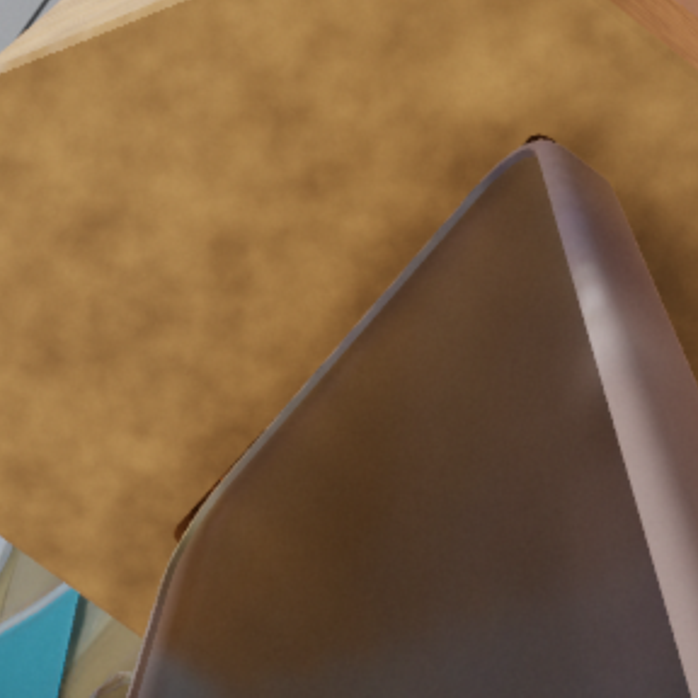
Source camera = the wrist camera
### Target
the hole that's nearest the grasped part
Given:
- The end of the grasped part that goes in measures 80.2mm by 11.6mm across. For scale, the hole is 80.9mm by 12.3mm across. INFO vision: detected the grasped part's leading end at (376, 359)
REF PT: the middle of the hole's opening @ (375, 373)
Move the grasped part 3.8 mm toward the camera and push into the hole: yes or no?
No. That move goes the wrong way. Tilt the grasped part's rear end 2° away from the camera, pivoting on its leading end. Shift the grasped part 3.8 mm away from the camera. Then guide it straight in.
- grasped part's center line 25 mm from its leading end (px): (370, 455)
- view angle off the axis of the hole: 29°
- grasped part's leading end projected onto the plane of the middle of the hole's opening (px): (377, 348)
